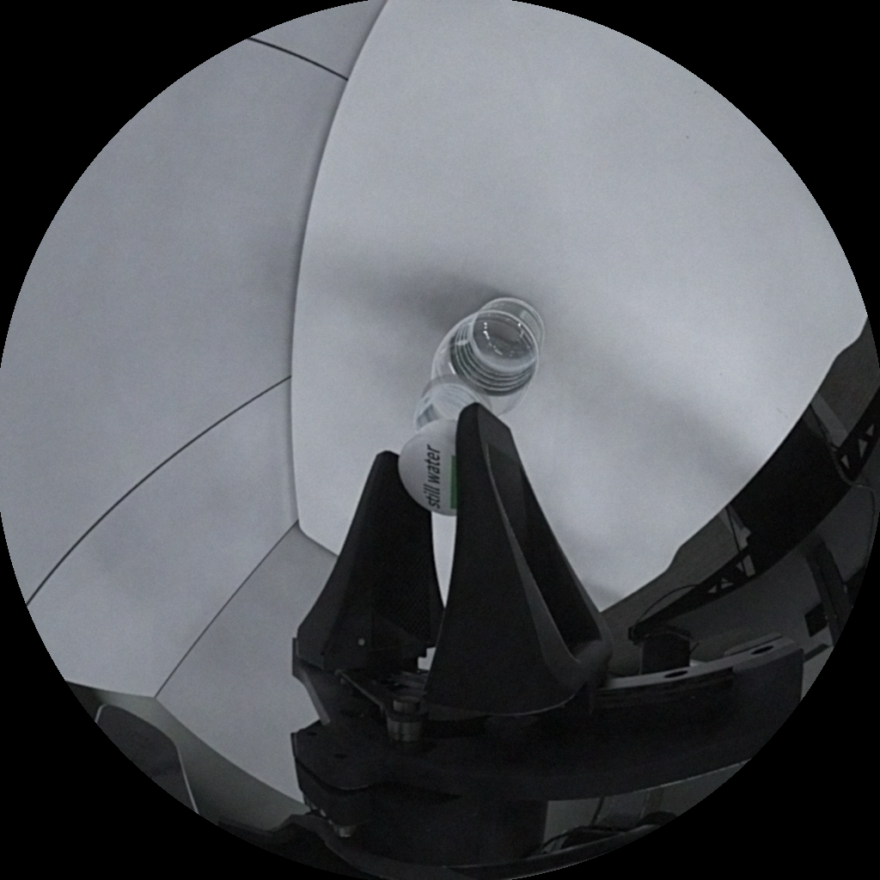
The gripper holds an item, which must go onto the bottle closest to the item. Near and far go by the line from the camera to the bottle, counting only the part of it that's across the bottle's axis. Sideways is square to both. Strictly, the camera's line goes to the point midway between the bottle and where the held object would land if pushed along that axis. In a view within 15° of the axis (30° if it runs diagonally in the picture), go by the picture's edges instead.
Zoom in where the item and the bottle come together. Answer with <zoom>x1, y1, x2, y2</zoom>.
<zoom>380, 310, 590, 520</zoom>
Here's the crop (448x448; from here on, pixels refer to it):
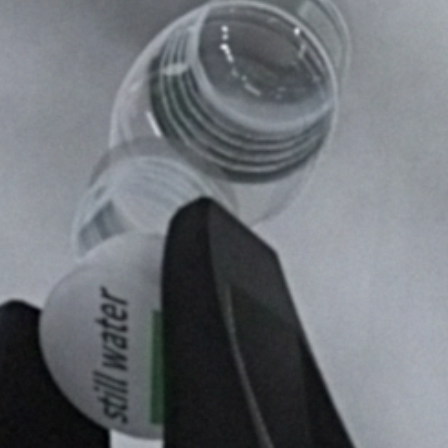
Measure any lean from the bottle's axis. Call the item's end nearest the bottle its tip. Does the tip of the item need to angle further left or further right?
Further left
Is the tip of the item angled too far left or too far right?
Too far right
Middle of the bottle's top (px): (131, 255)
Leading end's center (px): (157, 322)
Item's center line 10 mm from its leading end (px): (131, 354)
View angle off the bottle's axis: 37°
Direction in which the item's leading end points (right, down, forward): [0.43, -0.42, 0.80]
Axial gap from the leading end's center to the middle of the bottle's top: 14.1 mm
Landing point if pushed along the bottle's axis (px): (182, 276)
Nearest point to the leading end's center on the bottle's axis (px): (101, 298)
